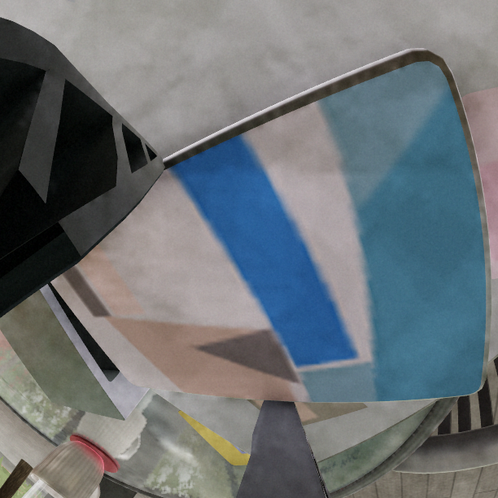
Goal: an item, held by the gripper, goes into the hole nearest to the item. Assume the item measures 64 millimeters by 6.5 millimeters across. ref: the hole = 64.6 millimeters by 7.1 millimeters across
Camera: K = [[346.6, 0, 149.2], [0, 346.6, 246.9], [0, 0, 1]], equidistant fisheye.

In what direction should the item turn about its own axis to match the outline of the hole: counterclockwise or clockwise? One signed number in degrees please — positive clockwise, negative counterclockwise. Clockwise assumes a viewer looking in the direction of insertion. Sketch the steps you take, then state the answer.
Across its leading end, its midline runs from [28, 238] to [134, 378]
Matched to the hole, that would run from [35, 234] to [130, 384]
So it's rolled about 6° counterclockwise
So: 6
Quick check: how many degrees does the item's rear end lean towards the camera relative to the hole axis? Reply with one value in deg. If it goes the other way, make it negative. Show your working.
If it were straight, the item would be seen about 37° from end-on
It's seen about 31° from end-on
Its rear end leans 37 - 31 = 6° towards the camera, so its leading end points away from the camera
So: 6
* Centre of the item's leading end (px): [84, 315]
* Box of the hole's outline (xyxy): [17, 220, 120, 383]
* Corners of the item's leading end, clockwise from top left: [21, 244], [36, 233], [139, 372], [129, 384]
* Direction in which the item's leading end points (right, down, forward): [-0.67, 0.20, 0.72]
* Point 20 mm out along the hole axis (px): [109, 303]
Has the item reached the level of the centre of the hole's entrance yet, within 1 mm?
No
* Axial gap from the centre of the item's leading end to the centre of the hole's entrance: 6.8 mm
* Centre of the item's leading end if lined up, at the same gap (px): [83, 306]
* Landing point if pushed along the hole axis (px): [72, 316]
